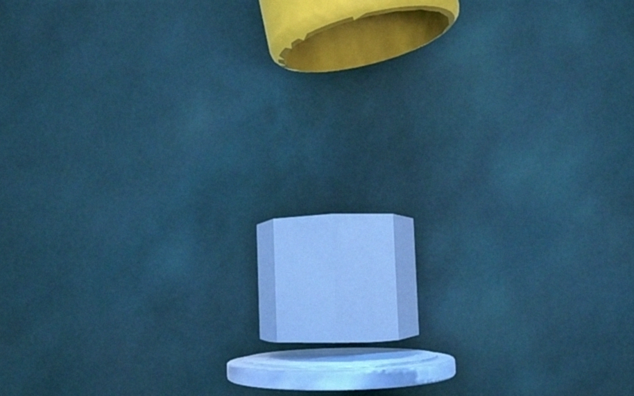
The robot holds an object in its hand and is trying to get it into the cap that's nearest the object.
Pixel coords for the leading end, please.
(334, 221)

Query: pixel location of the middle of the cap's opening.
(365, 43)

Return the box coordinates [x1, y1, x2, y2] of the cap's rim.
[284, 8, 449, 71]

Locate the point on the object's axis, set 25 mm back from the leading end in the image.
(340, 386)

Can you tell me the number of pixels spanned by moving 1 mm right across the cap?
6.7

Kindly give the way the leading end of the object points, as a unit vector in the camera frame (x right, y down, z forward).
[-0.03, -1.00, 0.09]

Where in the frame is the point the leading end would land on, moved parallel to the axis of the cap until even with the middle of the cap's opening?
(300, 62)

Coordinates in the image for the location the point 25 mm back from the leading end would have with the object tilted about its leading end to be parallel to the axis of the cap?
(367, 382)

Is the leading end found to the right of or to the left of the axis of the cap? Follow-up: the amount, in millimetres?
left, 10 mm

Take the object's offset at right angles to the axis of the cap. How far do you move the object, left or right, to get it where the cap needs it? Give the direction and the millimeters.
10 mm right

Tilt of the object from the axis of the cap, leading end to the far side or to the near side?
far side

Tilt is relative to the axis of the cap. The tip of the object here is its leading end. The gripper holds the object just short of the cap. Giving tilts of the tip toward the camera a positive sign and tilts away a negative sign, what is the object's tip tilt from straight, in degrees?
-2°

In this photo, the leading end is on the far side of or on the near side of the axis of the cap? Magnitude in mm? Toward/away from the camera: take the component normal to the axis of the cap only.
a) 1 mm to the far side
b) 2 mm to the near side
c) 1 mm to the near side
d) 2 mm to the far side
d

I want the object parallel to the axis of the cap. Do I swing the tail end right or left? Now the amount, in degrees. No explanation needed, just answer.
right, 10°

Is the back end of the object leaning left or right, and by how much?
Left, 10°
